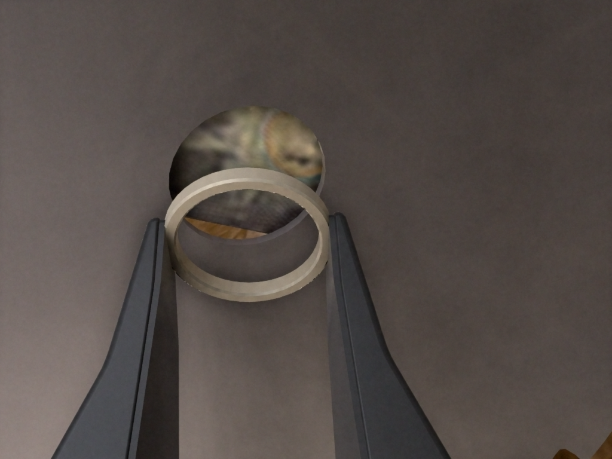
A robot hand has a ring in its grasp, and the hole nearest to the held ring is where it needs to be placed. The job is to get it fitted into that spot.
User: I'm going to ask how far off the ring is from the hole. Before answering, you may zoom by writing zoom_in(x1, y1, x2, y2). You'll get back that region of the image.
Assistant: zoom_in(130, 60, 510, 440)
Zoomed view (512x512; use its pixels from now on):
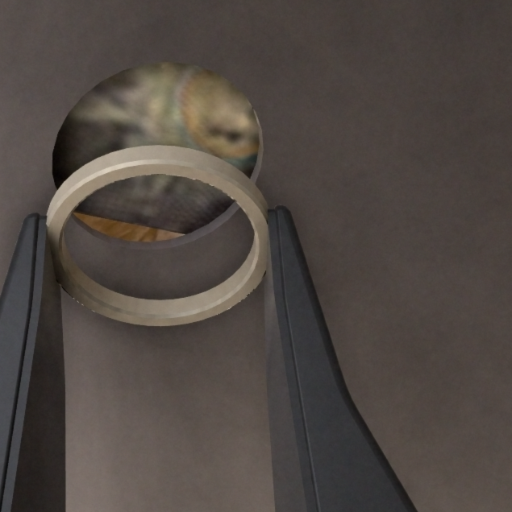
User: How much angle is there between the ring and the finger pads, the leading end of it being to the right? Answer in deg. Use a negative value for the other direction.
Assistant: 0
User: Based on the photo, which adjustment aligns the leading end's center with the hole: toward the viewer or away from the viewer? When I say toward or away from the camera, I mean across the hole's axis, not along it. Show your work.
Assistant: Leading end at (159, 233), hole at (160, 161)
Gap along the axis ≈ 12.1 mm
Pushed straight in, it lands at (144, 187)
Its miss has a component of 20.2 px away from the viewer
Scale that way ≈ 5.93 px/mm
Offset = 20.2 / 5.93 = 3.4 mm
Answer: Toward
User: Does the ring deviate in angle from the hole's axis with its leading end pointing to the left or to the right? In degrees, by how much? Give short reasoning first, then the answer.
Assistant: Leading end at (159, 233)
10 mm back along its center line: (159, 287)
If it were straight, that would be at (174, 276)
The difference has a component of 17.8 px to the left
At about 7.91 px/mm, that's 17.8 / 7.91 = 2.3 mm
Its tail end leans asin(2.3 / 10) = 13° that way, so its leading end points to the right
Answer: 13° right
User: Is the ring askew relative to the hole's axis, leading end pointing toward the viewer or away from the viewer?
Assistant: Toward
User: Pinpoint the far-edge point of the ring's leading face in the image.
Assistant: (189, 307)
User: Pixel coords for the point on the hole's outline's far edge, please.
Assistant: (188, 243)
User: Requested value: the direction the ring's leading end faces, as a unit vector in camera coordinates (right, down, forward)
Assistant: [-0.05, -0.68, 0.74]
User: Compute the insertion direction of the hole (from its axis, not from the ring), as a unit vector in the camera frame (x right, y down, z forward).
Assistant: [-0.25, -0.54, 0.80]
